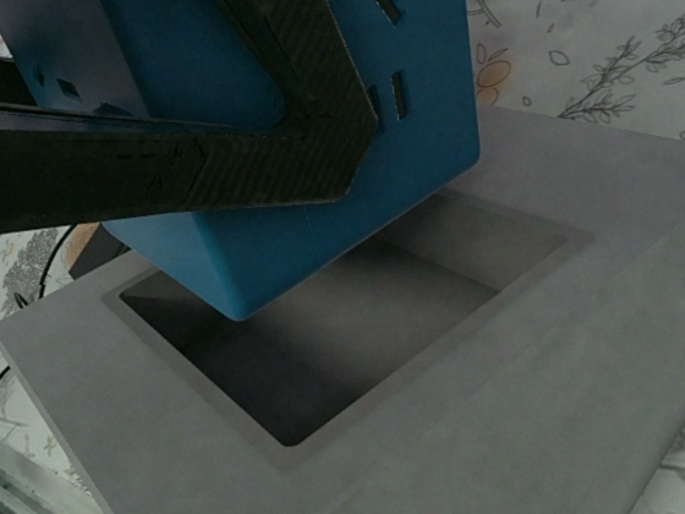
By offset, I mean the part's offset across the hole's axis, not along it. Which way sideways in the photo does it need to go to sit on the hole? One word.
right
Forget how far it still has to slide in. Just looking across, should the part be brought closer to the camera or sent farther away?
closer
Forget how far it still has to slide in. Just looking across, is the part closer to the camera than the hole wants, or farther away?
farther away
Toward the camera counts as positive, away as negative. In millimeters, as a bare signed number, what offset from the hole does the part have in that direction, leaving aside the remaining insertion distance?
-19.6
